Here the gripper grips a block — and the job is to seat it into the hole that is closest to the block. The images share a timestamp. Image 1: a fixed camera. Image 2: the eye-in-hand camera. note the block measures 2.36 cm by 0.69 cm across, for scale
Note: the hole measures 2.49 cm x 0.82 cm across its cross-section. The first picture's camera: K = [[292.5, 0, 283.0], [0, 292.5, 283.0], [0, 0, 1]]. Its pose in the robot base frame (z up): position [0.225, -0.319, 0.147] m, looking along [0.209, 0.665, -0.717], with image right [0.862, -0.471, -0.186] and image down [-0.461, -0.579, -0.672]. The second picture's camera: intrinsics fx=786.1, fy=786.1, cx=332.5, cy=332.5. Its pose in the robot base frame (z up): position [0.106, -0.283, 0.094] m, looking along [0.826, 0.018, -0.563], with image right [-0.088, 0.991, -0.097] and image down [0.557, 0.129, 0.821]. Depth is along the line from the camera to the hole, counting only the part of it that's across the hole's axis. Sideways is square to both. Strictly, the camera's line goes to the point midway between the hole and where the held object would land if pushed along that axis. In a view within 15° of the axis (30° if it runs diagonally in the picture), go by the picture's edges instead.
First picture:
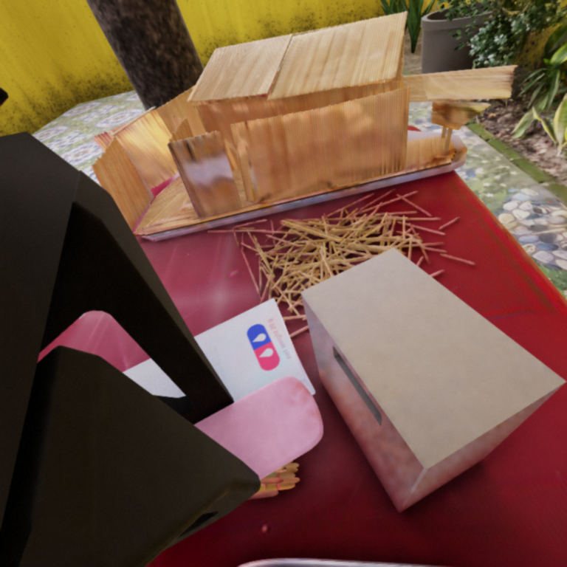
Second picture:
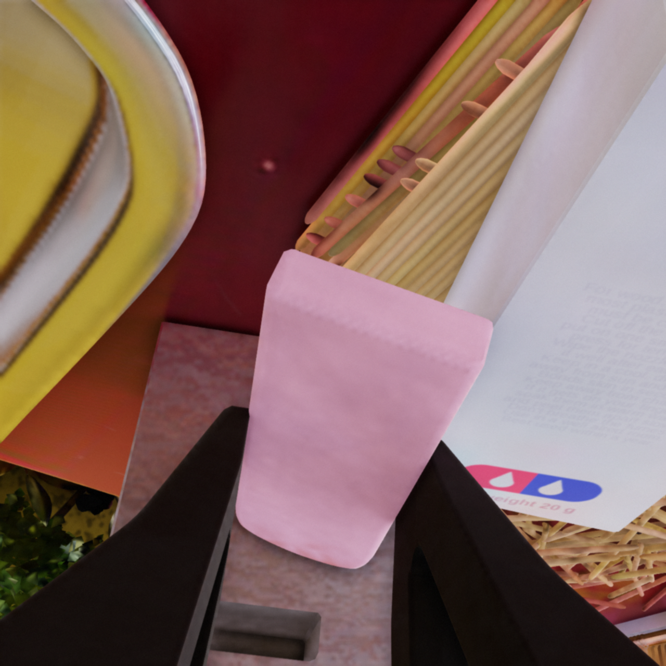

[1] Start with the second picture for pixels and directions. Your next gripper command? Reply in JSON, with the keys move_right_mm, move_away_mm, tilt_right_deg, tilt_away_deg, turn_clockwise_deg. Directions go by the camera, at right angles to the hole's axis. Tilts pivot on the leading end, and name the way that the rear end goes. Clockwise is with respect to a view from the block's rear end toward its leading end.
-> {"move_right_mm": -3.2, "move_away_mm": -14.2, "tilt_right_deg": 1, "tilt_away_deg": -2, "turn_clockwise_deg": -14}
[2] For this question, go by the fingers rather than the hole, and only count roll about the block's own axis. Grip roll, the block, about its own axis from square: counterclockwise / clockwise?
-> Clockwise
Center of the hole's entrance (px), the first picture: (354, 382)
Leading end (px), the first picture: (314, 400)
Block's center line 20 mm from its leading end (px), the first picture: (261, 431)
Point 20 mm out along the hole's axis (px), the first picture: (294, 415)
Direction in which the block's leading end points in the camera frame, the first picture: [0.89, -0.44, 0.14]
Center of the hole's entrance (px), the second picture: (248, 628)
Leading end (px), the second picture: (301, 537)
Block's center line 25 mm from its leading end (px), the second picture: (323, 475)
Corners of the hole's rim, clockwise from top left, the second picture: (180, 596), (321, 613), (317, 662), (171, 645)
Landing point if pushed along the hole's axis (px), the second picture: (293, 559)
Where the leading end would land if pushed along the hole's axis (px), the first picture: (345, 383)
